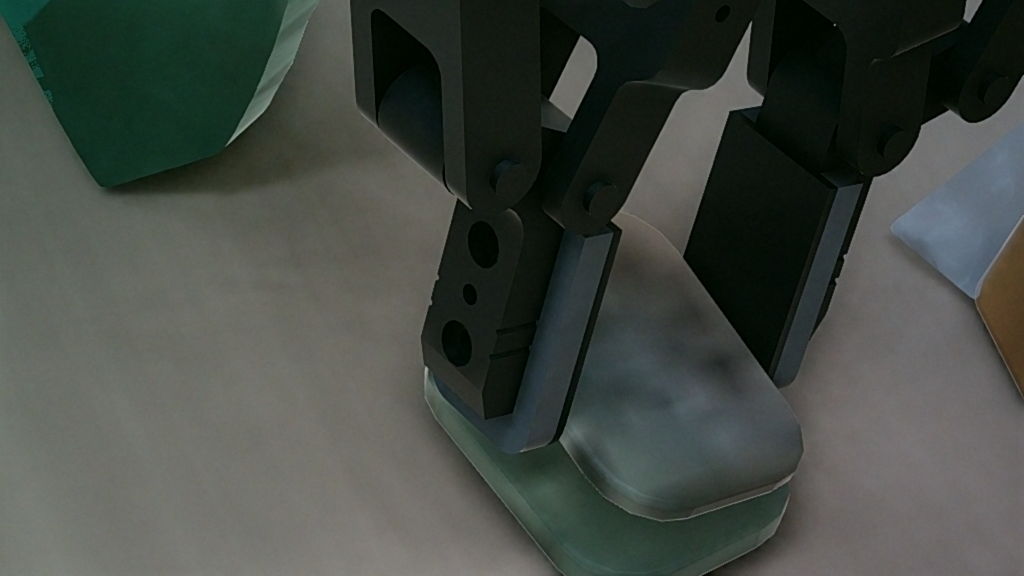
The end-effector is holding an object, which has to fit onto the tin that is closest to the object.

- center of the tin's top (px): (610, 421)
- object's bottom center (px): (625, 366)
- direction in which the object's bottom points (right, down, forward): [-0.40, 0.65, 0.64]
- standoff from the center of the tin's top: 13.0 mm
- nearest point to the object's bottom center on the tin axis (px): (626, 362)
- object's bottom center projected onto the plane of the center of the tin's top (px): (610, 424)
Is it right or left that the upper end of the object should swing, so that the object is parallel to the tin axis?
left
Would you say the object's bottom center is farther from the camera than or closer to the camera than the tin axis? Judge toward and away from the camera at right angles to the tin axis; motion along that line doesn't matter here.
closer
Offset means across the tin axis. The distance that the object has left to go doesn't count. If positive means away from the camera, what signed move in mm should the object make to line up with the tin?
+0.7 mm
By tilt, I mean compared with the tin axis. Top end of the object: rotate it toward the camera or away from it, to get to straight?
Toward
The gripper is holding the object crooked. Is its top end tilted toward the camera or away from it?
away
